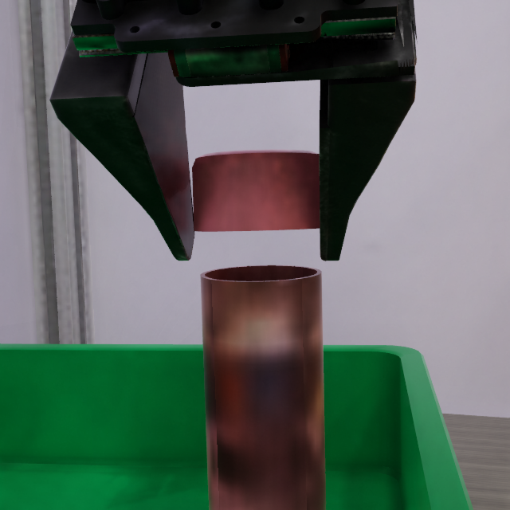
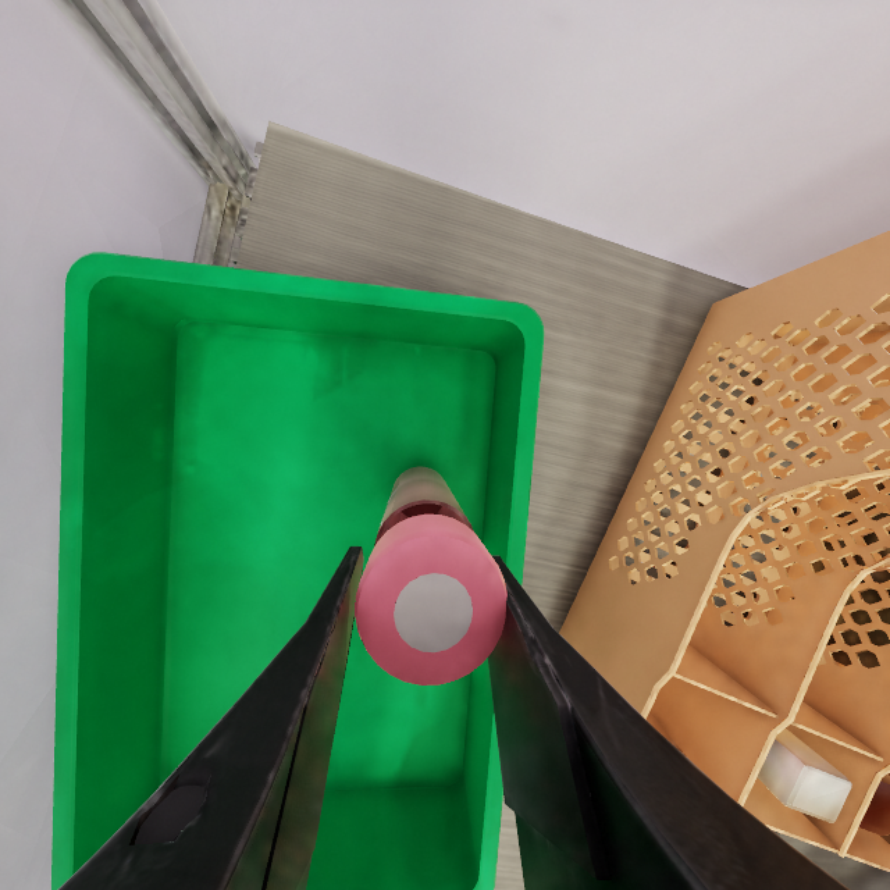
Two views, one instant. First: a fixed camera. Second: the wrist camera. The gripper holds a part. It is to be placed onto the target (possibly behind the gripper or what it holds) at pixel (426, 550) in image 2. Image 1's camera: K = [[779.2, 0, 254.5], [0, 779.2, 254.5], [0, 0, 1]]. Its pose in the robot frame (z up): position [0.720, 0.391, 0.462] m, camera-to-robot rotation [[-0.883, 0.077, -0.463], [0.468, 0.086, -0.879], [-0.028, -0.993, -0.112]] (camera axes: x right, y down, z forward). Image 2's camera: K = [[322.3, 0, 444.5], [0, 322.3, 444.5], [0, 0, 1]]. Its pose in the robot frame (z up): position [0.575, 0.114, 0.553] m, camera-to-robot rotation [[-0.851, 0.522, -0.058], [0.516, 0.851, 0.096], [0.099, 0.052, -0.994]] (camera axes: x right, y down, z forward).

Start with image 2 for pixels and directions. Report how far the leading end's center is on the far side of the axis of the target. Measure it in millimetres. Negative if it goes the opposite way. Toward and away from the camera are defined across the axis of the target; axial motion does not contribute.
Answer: 3.5

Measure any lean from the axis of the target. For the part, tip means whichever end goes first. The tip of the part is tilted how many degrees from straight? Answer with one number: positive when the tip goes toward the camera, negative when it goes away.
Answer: -3°

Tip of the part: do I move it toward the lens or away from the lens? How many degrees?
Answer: Toward the lens, 3°
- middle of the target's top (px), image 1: [260, 272]
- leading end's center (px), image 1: [260, 229]
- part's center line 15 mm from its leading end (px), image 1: [259, 184]
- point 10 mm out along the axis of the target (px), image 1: [260, 243]
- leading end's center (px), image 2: [429, 576]
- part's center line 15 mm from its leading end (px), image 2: [431, 596]
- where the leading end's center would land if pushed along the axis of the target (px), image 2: [427, 559]
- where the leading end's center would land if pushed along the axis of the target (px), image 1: [261, 274]
